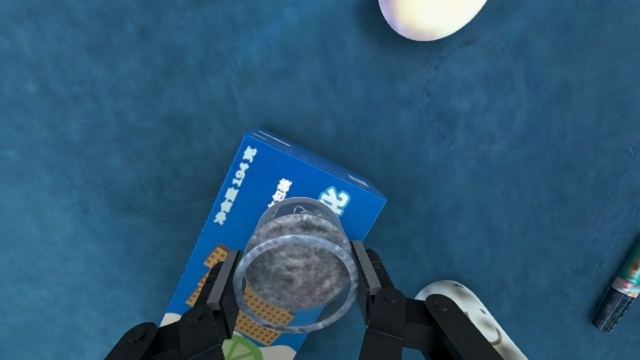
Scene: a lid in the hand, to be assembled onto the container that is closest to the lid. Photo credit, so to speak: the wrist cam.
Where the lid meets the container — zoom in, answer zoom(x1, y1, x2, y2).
zoom(180, 170, 370, 360)
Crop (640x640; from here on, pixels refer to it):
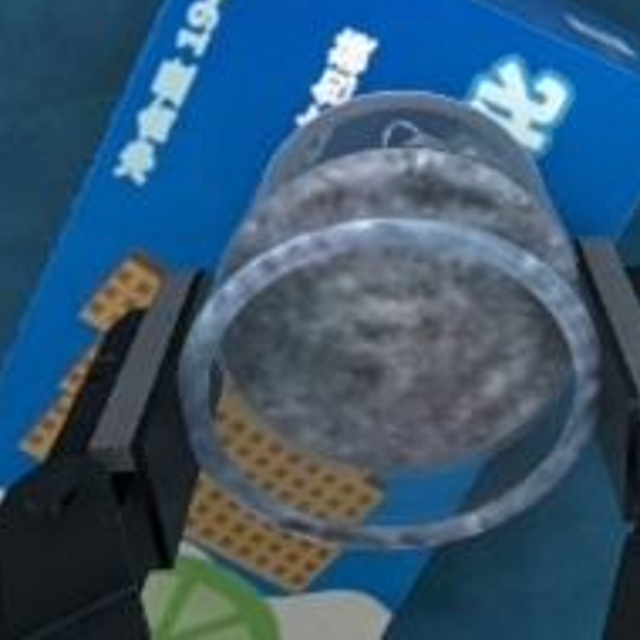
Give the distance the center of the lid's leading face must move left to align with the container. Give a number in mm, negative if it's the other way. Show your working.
Leading end at [394, 369], container at [401, 317]
Gap along the axis ≈ 7.3 mm
Pushed straight on, it lands at [395, 340]
Its miss has a component of 5.3 px left
Scale that way ≈ 6.41 px/mm
Offset = 5.3 / 6.41 = 0.8 mm
Answer: -0.8
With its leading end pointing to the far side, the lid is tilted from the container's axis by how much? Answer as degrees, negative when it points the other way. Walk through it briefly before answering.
Leading end at [394, 369]
10 mm back along its center line: [394, 422]
If it were straight, that would be at [393, 415]
The difference has a component of 7.3 px to the far side
At about 6.15 px/mm, that's 7.3 / 6.15 = 1.2 mm
Its rear end leans asin(1.2 / 10) = 7° that way, so its leading end points to the near side
Answer: -7
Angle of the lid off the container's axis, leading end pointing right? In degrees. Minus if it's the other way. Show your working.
Leading end at [394, 369]
10 mm back along its center line: [394, 422]
If it were straight, that would be at [393, 415]
The difference has a component of 0.5 px right
At about 7.25 px/mm, that's 0.5 / 7.25 = 0.1 mm
Its rear end leans asin(0.1 / 10) = 1° that way, so its leading end points left
Answer: -1
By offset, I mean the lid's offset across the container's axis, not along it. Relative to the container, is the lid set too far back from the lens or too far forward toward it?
Too far back from the lens, 4.0 mm.
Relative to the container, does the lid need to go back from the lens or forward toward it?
Forward toward the lens, 4.0 mm.
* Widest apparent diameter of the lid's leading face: 406 px
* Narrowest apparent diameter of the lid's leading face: 316 px
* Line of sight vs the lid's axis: 43 deg
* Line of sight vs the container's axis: 33 deg
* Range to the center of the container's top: 14.5 cm
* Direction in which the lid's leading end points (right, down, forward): [-0.07, -0.37, 0.92]
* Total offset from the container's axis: 4.1 mm
